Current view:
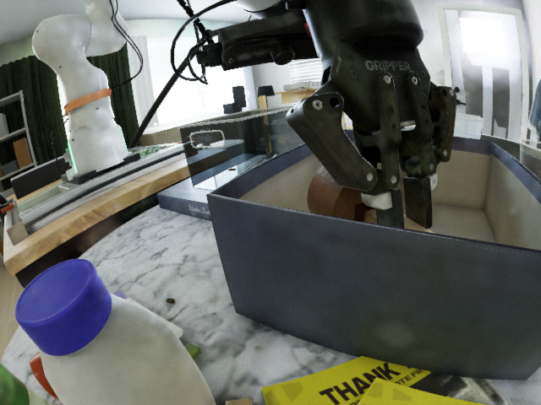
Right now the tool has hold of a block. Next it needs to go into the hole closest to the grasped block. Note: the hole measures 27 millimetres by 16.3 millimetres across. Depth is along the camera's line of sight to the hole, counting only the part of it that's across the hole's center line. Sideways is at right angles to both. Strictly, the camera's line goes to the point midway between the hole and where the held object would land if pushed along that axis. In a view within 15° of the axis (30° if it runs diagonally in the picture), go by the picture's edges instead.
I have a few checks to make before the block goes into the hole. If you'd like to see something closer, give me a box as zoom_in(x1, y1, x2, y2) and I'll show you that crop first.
zoom_in(330, 160, 430, 260)
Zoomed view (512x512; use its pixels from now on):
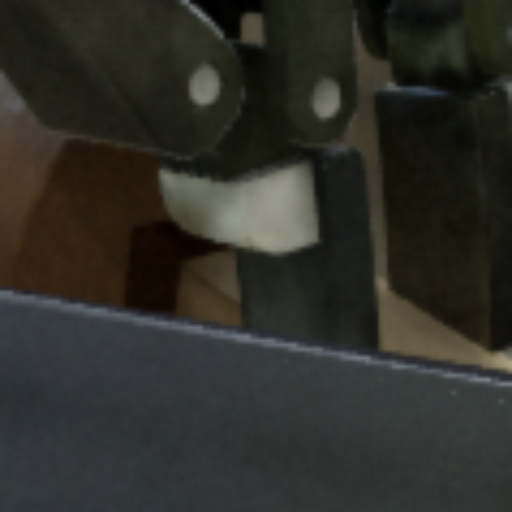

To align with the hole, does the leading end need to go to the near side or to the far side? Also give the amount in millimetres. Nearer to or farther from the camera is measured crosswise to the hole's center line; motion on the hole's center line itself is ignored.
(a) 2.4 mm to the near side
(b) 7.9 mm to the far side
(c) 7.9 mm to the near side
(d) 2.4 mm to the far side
c

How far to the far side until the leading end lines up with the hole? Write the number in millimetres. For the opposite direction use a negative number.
-7.9

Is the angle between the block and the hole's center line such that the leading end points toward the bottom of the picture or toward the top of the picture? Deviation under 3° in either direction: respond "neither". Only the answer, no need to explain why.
neither

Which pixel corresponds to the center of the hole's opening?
[194, 261]

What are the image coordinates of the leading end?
[236, 285]

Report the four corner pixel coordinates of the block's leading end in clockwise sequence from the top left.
[179, 261], [298, 227], [288, 307], [171, 344]

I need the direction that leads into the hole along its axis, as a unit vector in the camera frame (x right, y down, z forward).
[-0.28, -0.36, 0.89]

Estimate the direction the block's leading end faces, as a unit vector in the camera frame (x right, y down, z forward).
[-0.30, -0.37, 0.88]

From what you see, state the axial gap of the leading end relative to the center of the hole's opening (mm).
3.4 mm

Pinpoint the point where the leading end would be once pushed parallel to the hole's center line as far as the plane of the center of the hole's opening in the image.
[224, 276]

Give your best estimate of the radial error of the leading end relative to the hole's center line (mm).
7.9 mm
